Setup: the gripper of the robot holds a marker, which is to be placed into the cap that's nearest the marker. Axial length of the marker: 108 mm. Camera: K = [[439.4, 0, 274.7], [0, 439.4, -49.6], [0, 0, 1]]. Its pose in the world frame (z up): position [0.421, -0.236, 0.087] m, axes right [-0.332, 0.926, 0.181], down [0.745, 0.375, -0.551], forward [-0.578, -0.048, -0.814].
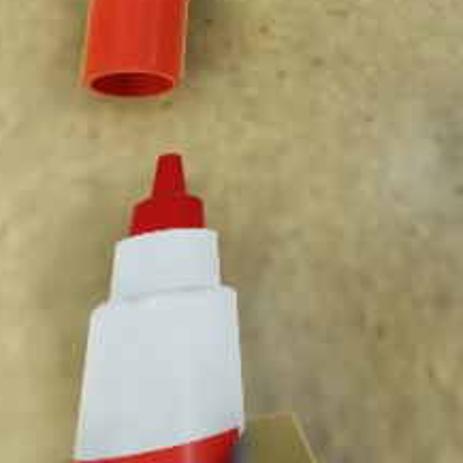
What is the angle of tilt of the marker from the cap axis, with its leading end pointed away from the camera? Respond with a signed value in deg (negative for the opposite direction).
9
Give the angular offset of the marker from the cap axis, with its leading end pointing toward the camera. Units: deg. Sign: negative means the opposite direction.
-9
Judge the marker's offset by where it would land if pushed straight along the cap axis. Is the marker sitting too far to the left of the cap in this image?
No
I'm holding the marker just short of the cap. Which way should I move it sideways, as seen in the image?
Left.
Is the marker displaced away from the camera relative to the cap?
No
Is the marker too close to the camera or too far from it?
Too close
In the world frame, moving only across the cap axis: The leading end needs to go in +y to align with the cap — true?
no
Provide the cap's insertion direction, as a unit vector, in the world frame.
[-0.91, -0.41, 0.00]
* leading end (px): (169, 157)
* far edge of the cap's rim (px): (133, 96)
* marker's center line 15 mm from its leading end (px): (166, 289)
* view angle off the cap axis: 73°
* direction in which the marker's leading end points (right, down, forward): [-0.13, -0.74, 0.66]
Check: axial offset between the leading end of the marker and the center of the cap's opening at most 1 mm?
no
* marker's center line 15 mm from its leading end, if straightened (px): (163, 290)
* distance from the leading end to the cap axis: 10.3 mm
